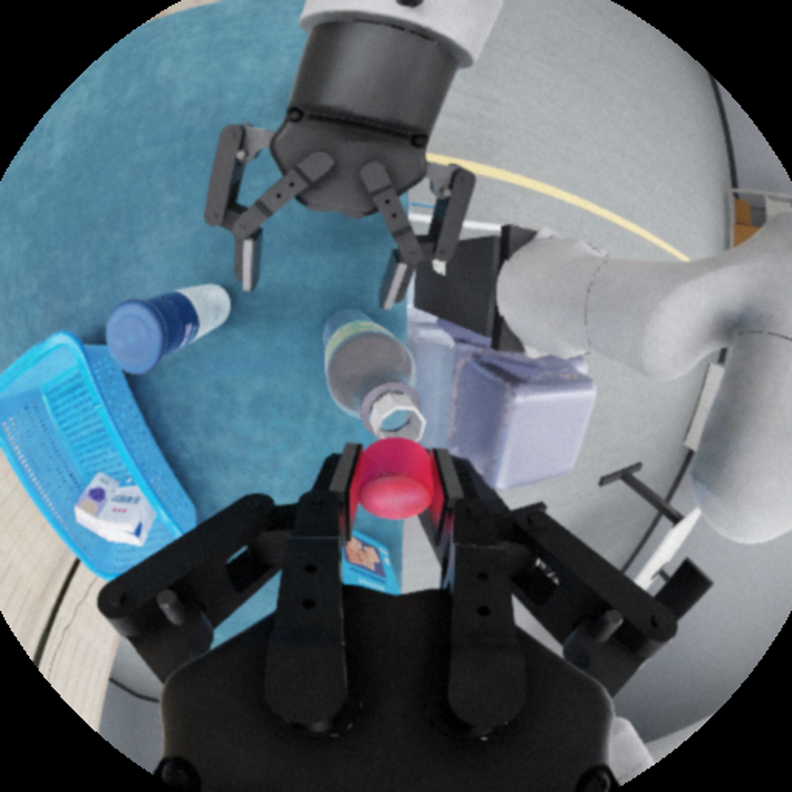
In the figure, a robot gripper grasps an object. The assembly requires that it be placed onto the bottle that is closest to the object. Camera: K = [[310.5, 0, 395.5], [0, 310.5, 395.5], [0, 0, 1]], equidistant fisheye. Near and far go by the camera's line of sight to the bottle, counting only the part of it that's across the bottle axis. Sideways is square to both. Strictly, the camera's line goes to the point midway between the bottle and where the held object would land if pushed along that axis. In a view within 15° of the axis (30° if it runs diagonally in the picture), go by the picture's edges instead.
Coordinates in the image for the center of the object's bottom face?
(395, 464)
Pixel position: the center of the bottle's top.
(401, 429)
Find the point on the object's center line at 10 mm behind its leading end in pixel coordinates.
(395, 481)
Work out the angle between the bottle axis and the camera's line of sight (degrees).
33
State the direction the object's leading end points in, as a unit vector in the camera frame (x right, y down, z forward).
[0.01, -0.53, 0.85]
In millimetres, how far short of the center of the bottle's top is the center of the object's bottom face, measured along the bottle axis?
17.7 mm
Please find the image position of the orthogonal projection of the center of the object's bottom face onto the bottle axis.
(412, 448)
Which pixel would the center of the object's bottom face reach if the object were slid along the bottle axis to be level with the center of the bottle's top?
(386, 443)
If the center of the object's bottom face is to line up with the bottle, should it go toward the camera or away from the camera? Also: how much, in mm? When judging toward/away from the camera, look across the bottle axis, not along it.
3.5 mm toward
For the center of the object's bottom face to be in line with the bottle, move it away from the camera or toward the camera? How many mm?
3.5 mm toward
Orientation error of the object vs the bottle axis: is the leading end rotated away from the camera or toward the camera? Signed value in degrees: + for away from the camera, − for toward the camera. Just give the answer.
-3
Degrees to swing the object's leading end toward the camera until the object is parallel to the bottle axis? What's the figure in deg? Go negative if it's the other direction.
-3
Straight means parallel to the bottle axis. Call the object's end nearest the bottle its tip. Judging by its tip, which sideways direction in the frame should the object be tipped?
Left
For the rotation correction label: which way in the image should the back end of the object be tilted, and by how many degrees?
Right, 17°
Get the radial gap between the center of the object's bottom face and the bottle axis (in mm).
10.0
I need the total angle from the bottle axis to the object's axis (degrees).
17
